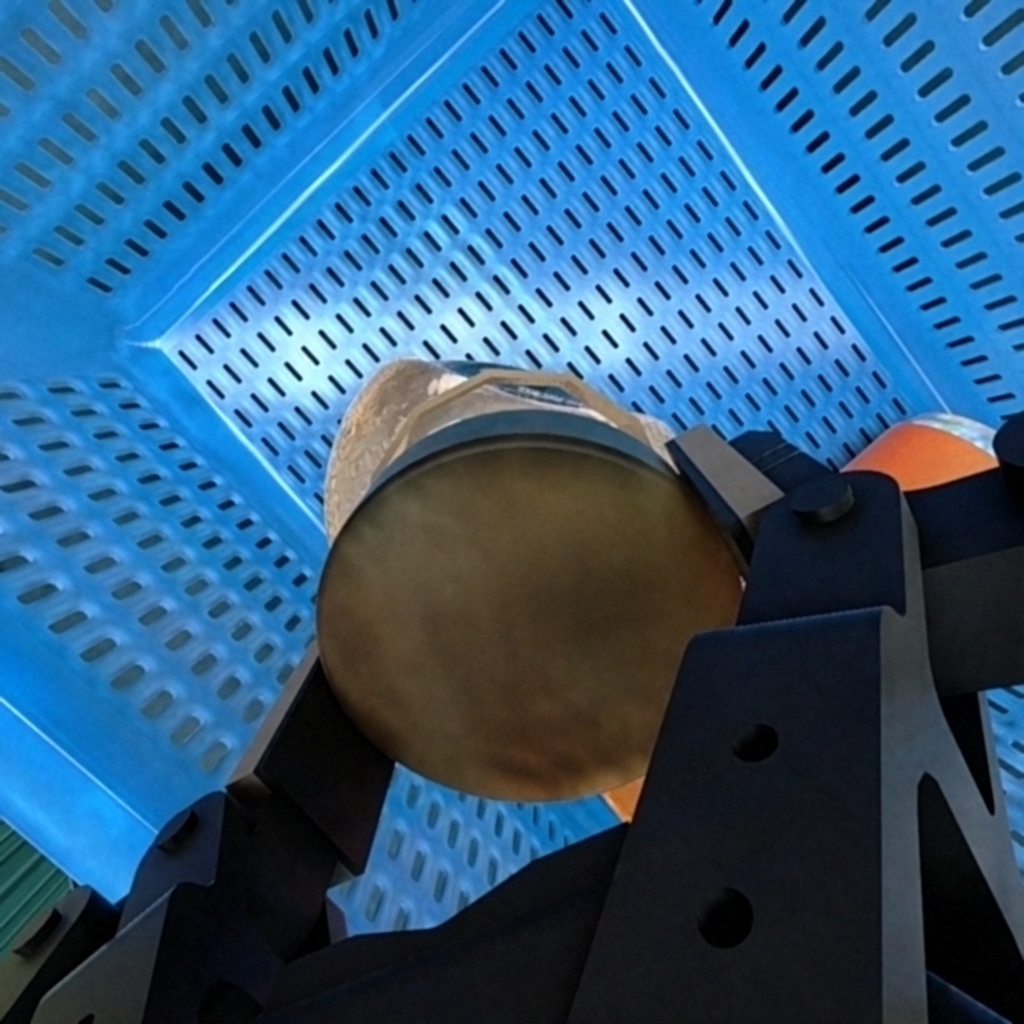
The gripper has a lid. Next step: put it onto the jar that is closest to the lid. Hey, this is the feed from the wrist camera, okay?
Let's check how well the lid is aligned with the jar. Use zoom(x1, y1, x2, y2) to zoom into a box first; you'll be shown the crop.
zoom(200, 200, 800, 800)
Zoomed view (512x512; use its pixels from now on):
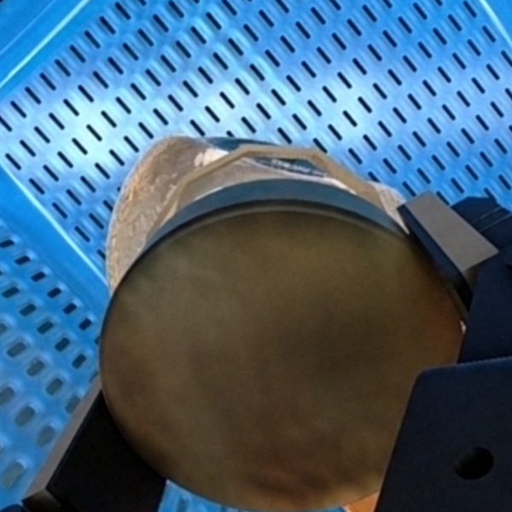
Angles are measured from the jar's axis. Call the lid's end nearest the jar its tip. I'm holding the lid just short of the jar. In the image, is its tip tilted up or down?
Up
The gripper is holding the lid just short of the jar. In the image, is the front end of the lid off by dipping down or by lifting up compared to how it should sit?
up
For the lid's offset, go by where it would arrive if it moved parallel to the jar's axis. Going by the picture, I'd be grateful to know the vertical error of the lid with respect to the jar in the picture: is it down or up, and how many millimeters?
Down, 10 mm
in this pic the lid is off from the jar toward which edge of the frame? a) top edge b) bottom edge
b
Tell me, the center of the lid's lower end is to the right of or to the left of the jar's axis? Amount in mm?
1 mm right
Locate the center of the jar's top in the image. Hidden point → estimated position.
(274, 277)
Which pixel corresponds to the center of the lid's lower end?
(280, 332)
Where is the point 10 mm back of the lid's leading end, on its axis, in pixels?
(280, 358)
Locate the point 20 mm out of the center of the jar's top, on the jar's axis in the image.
(282, 293)
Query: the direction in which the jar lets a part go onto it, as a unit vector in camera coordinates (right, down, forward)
[-0.06, -0.13, 0.99]
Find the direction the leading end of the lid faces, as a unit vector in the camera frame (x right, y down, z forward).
[0.03, -0.38, 0.93]
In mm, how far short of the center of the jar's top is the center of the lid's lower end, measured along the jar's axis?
Can't tell exactly when looking along the axis: probably 3 to 16 mm. A look from the side would help.
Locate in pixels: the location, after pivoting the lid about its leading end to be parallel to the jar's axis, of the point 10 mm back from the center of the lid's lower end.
(285, 345)
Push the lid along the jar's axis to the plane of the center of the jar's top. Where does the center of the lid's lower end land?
(276, 322)
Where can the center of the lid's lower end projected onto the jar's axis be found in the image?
(277, 283)
